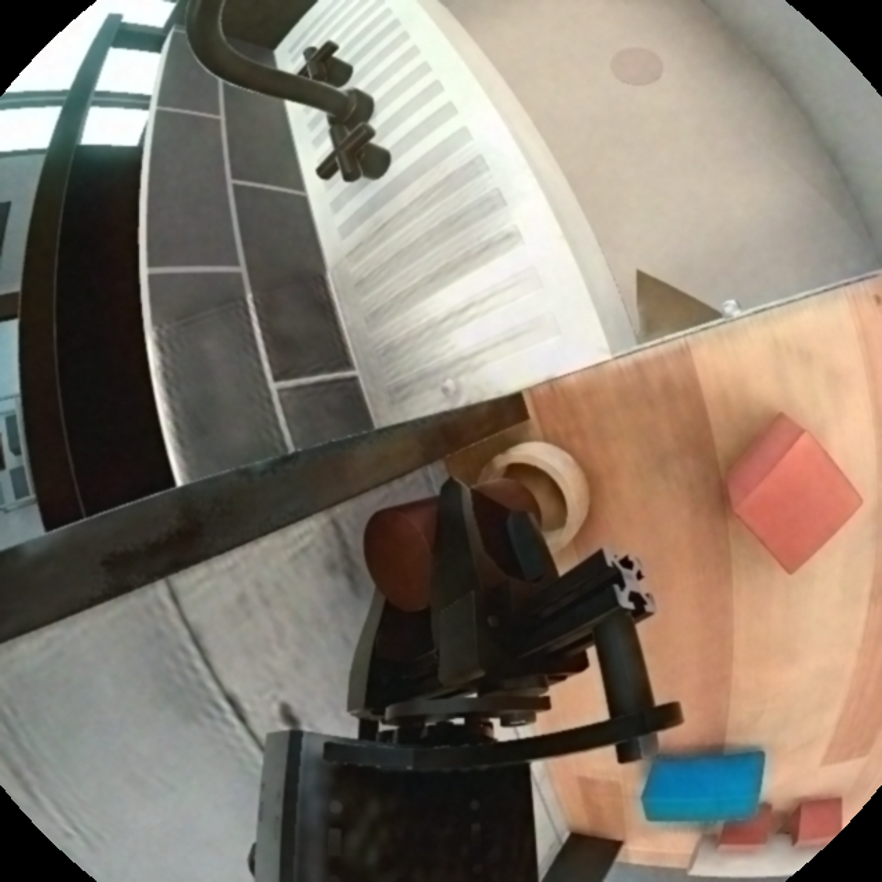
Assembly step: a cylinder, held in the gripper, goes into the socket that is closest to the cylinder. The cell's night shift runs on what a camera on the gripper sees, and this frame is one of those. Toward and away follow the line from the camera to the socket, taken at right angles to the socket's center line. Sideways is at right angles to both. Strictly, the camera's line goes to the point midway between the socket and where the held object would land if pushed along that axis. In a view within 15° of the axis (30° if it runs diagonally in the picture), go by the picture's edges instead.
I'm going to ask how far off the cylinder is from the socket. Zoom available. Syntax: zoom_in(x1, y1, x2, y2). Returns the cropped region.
zoom_in(340, 390, 600, 650)
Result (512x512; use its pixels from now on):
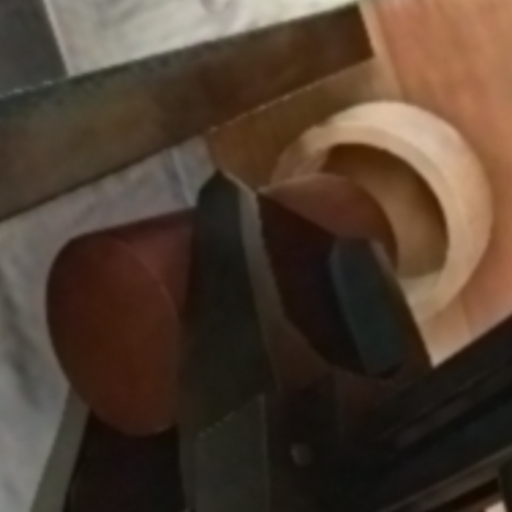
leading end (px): (330, 249)
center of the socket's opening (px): (360, 231)
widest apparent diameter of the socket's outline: 182 px
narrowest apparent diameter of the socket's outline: 153 px
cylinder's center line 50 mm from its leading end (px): (112, 335)
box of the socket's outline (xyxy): [280, 143, 447, 313]
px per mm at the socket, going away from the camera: 4.7
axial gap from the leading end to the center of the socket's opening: 5.9 mm
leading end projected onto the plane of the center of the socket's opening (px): (345, 237)
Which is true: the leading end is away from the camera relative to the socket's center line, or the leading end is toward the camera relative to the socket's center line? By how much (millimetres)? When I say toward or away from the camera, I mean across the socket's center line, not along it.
away, 3.2 mm
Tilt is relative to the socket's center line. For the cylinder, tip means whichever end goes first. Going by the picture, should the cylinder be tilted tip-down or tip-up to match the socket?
tip-up
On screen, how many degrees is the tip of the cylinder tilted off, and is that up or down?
10°, down
